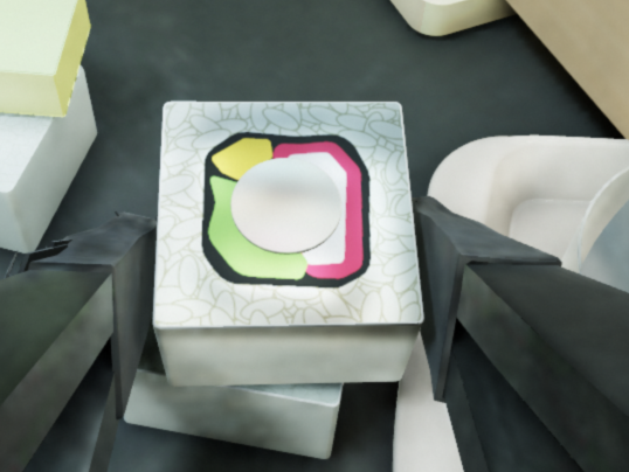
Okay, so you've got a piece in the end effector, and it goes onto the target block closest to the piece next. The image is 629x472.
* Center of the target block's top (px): (246, 287)
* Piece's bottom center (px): (283, 277)
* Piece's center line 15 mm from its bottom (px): (285, 233)
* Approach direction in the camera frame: [-0.06, 0.57, 0.82]
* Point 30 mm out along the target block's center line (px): (244, 176)
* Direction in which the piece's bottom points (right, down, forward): [-0.06, 0.48, 0.88]
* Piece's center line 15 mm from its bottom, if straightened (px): (285, 225)
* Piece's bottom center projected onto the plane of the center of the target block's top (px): (283, 289)
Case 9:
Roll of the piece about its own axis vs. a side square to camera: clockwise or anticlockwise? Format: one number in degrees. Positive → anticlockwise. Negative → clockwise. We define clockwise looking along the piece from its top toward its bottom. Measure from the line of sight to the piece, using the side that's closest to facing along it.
3
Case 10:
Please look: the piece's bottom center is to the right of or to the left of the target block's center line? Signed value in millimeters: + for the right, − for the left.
6
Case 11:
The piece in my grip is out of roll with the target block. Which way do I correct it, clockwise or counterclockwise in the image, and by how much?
Clockwise, by 13°.
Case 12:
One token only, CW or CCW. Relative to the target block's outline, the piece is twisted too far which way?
CCW
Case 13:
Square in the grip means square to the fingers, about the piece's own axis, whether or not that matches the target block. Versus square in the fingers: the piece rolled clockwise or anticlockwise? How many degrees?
1 degree anticlockwise
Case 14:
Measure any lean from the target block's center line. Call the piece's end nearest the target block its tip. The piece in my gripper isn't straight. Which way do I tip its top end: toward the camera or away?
Away from the camera.
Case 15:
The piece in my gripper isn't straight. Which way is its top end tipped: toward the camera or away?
Toward the camera.
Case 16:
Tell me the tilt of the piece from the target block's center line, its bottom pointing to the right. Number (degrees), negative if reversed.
0
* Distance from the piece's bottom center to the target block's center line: 6 mm
